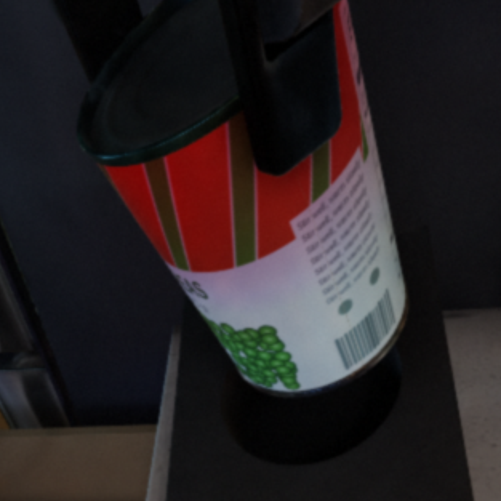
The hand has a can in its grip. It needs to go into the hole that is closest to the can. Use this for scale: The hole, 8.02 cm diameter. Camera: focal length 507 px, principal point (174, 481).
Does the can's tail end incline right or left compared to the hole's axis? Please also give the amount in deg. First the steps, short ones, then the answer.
Leading end at (313, 322)
50 mm back along its center line: (273, 231)
If it were straight, that would be at (283, 229)
The difference has a component of 9.3 px left
At about 3.05 px/mm, that's 9.3 / 3.05 = 3.0 mm
Its tail end leans asin(3.0 / 50) = 3° that way, so its leading end points right
Answer: Left, 3°

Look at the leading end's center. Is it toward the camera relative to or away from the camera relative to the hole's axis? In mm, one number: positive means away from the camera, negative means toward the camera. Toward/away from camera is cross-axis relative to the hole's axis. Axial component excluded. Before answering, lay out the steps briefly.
Leading end at (313, 322), hole at (304, 383)
Gap along the axis ≈ 17.5 mm
Pushed straight in, it lands at (321, 346)
Its miss has a component of 28.1 px away from the camera
Scale that way ≈ 1.76 px/mm
Offset = 28.1 / 1.76 = 16.0 mm
Answer: 16.0

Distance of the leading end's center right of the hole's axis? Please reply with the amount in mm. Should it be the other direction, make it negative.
12.3

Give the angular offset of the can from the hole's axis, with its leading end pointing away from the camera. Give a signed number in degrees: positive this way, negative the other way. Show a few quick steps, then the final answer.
If it were straight, the can would be seen about 42° from end-on
It's seen about 43° from end-on
Its tail end leans 43 - 42 = 1° away from the camera, so its leading end points toward the camera
Answer: -1
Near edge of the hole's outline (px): (330, 458)
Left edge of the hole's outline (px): (222, 416)
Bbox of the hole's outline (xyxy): [220, 310, 401, 464]
